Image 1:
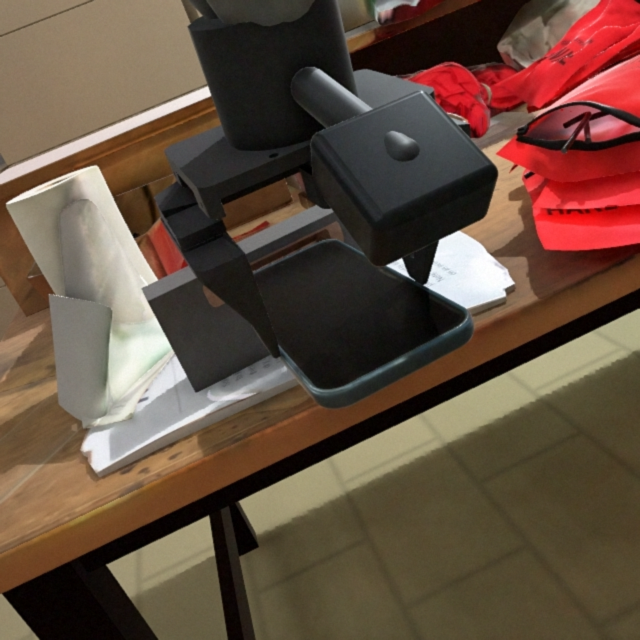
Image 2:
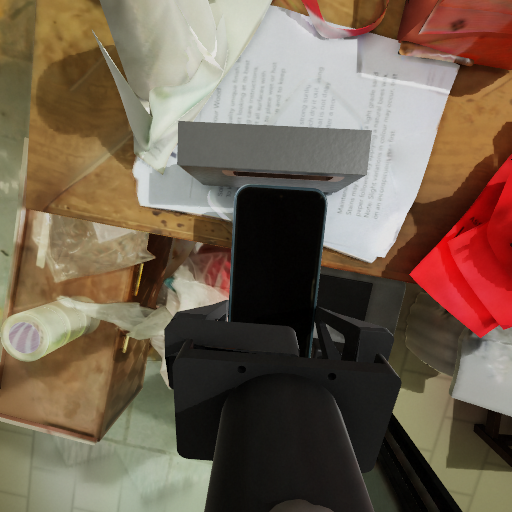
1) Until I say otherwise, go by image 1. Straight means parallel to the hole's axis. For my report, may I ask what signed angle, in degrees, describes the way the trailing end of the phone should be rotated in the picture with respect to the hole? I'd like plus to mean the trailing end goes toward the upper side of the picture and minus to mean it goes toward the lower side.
+2°
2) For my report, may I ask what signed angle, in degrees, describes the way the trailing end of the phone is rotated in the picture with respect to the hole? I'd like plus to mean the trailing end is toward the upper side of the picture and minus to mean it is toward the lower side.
-2°
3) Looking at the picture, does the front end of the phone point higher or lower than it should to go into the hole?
higher
